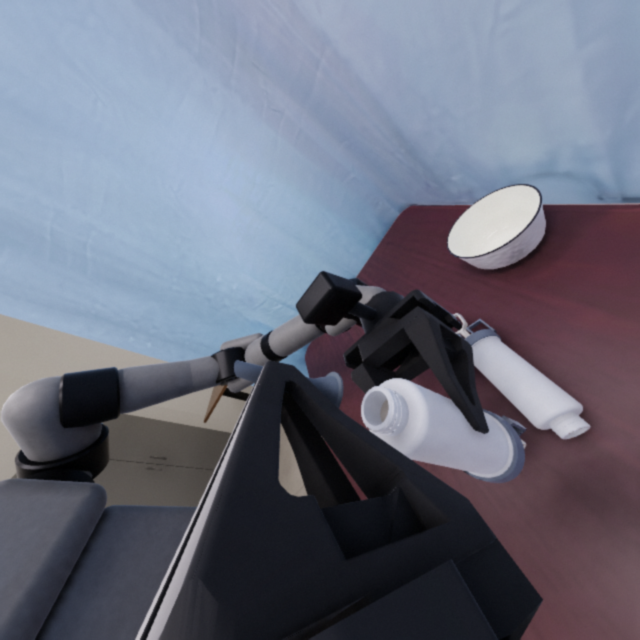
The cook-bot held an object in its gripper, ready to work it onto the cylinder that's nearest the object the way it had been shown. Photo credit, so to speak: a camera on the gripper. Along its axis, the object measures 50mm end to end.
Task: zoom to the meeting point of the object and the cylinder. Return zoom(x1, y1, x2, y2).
zoom(200, 270, 460, 530)
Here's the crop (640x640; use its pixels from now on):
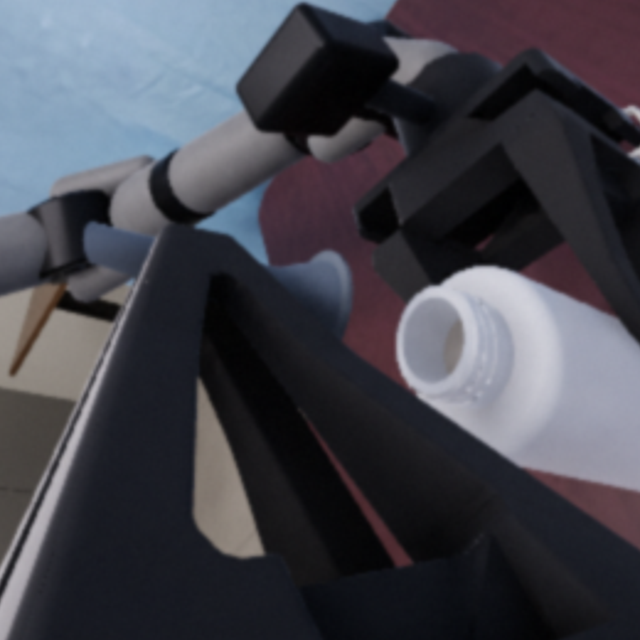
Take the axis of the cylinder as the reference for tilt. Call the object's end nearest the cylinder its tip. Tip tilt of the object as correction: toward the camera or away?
As correction, the tip should be tilted 3.7° away from the camera.
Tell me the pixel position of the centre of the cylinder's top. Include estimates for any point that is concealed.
(431, 338)
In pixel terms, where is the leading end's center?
(320, 305)
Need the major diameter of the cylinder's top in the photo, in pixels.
114
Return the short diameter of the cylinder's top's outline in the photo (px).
81
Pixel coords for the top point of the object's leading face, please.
(334, 251)
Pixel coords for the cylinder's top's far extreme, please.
(395, 327)
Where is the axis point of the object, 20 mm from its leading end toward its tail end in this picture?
(234, 281)
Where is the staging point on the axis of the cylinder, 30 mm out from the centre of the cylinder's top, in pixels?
(330, 306)
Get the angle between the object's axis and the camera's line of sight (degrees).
59.4
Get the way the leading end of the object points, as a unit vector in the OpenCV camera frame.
[0.86, 0.36, 0.37]
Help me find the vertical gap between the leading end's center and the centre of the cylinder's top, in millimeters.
32.1
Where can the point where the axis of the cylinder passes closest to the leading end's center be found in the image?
(322, 303)
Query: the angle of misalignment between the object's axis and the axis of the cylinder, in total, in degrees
4.1
